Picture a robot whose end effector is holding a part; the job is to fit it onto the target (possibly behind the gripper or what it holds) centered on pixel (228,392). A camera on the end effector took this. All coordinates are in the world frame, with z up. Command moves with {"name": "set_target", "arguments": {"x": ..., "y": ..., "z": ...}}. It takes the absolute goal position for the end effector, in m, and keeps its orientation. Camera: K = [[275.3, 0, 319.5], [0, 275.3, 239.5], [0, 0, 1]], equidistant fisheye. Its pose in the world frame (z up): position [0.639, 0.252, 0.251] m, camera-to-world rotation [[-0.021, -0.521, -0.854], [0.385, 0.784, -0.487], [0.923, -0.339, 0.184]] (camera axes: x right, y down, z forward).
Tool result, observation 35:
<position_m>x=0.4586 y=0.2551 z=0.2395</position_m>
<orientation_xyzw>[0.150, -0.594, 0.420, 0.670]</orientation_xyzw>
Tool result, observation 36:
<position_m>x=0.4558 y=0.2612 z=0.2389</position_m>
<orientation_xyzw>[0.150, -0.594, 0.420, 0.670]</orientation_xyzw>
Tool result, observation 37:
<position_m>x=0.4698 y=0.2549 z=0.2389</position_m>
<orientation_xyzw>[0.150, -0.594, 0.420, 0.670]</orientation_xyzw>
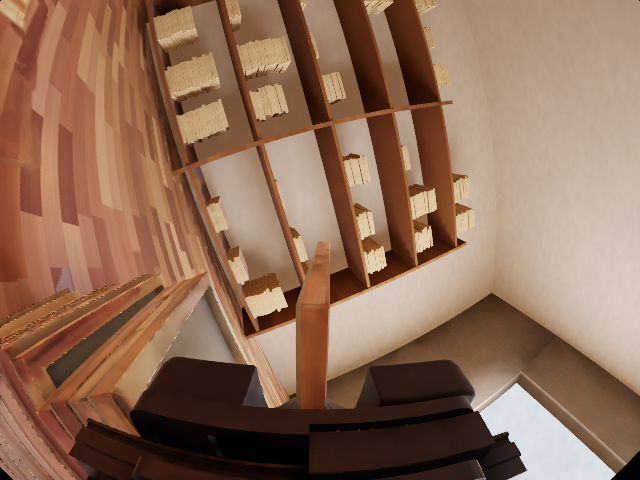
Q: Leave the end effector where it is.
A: {"name": "set_target", "arguments": {"x": 0.4698, "y": 0.2549, "z": 0.2389}}
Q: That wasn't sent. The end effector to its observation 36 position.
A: {"name": "set_target", "arguments": {"x": 0.4558, "y": 0.2612, "z": 0.2389}}
